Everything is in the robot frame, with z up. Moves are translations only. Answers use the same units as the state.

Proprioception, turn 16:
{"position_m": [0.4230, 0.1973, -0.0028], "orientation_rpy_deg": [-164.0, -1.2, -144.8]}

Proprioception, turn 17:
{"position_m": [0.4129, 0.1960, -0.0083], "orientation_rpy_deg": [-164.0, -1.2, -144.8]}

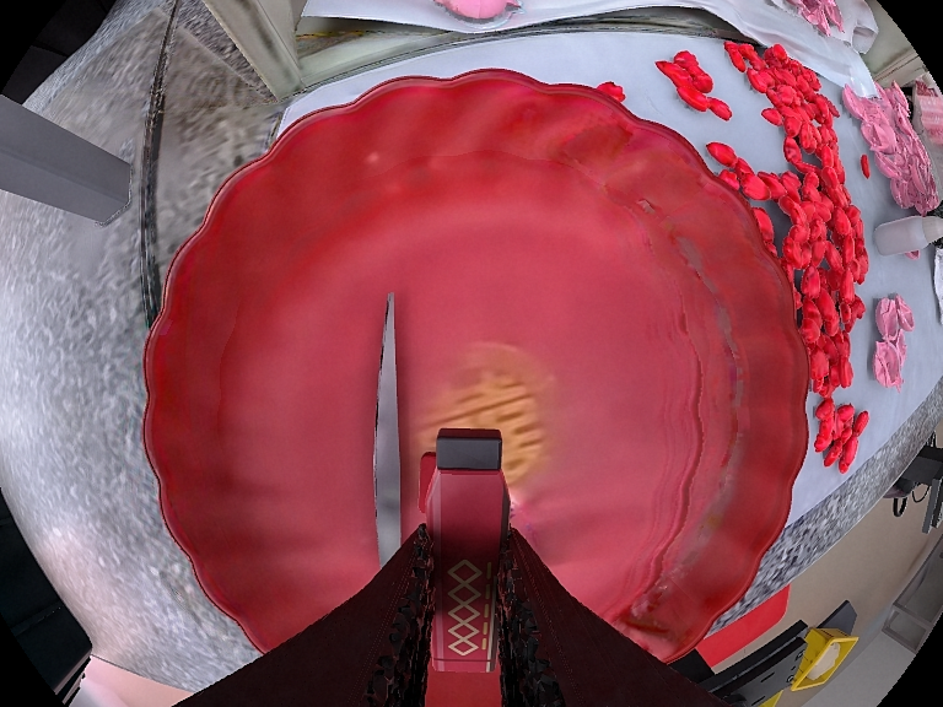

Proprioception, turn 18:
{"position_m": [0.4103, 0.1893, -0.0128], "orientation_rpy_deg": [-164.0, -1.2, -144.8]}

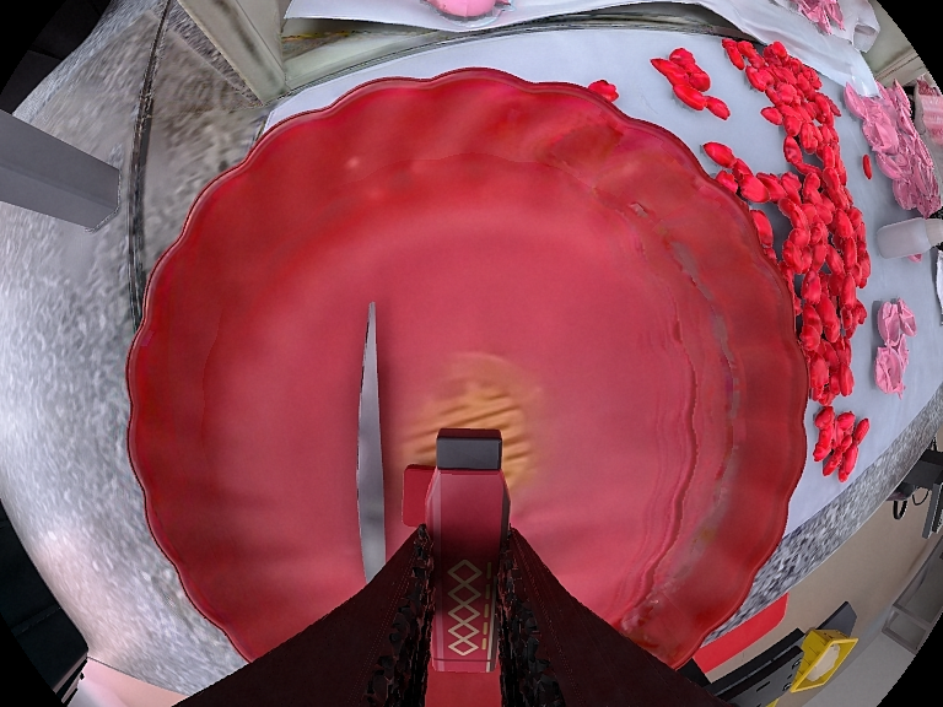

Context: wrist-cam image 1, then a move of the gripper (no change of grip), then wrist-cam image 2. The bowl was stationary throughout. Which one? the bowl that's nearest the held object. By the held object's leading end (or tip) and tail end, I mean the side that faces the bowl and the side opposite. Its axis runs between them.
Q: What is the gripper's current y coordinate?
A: 0.1893 m
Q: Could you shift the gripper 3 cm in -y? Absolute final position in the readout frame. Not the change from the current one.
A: [0.4103, 0.1593, -0.0128]
